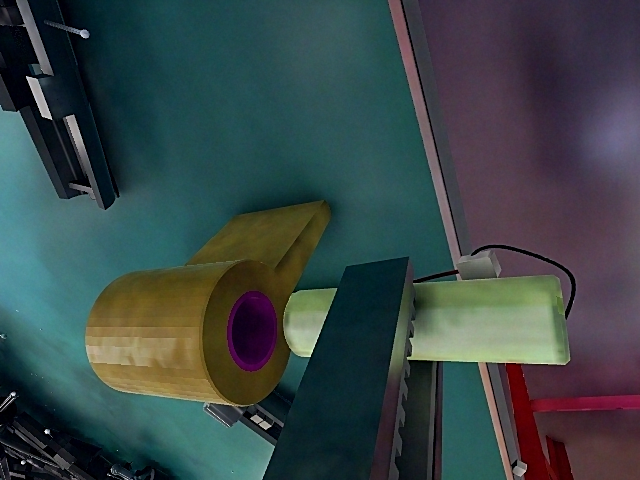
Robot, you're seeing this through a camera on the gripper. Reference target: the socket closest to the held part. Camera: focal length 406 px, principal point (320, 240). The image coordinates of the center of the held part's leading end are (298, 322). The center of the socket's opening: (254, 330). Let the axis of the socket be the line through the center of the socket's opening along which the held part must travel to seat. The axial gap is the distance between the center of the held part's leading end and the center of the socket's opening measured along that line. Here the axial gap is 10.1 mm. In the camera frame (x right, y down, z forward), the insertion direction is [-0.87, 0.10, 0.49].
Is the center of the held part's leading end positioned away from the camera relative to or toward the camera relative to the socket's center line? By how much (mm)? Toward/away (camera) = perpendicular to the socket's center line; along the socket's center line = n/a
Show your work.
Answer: Leading end at (298, 322), socket at (254, 330)
Gap along the axis ≈ 10.1 mm
Pushed straight in, it lands at (262, 323)
Its miss has a component of 8.1 px away from the camera
Scale that way ≈ 2.68 px/mm
Offset = 8.1 / 2.68 = 3.0 mm
Answer: away, 3.0 mm

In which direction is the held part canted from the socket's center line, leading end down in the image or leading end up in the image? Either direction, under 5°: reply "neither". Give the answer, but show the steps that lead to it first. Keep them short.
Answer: Leading end at (298, 322)
50 mm back along its center line: (552, 318)
If it were straight, that would be at (553, 321)
The difference has a component of 3.0 px up in the image
At about 6.2 px/mm, that's 3.0 / 6.2 = 0.5 mm
Its rear end leans asin(0.5 / 50) = 1° that way, so its leading end points down in the image
Answer: neither

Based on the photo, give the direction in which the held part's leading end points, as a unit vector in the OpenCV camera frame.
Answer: [-0.87, 0.11, 0.48]

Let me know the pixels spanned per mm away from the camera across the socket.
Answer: 2.8
